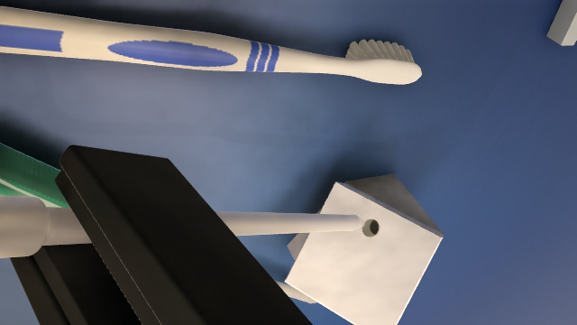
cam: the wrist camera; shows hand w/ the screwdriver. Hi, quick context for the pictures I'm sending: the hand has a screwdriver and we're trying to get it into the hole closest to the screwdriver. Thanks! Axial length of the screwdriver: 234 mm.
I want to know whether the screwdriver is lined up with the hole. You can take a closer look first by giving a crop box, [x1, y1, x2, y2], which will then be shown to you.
[300, 170, 400, 270]
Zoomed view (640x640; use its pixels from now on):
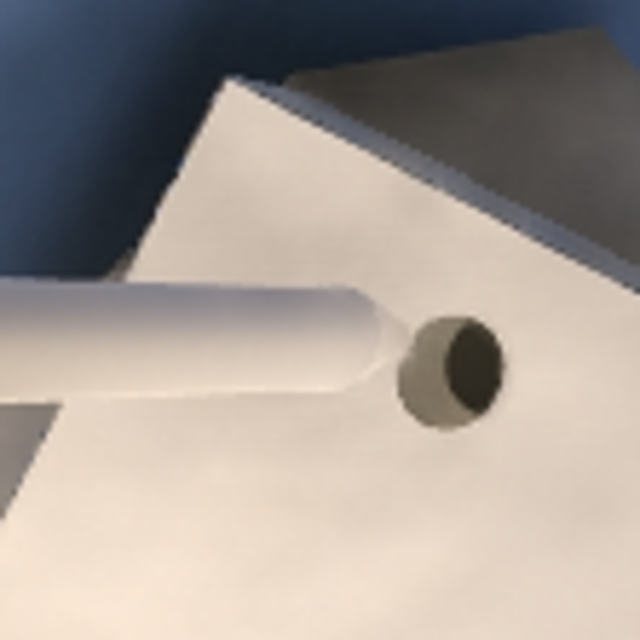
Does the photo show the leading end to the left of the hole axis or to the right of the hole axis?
Left
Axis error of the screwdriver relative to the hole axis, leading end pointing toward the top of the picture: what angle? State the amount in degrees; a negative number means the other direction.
-1.3
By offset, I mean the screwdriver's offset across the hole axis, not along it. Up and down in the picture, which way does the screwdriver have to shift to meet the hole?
Down
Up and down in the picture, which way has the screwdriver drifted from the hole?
Up
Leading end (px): (397, 338)
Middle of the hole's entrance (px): (450, 372)
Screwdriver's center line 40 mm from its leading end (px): (105, 337)
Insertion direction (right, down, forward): [0.31, 0.09, 0.95]
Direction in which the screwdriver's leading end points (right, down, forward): [0.50, 0.10, 0.86]
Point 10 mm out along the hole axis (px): (424, 378)
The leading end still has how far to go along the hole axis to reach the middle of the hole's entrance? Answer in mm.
Unclear when looking along the axis: probably 0 to 11 mm. A side view would settle it.
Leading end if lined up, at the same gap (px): (432, 376)
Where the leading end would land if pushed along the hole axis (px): (416, 335)
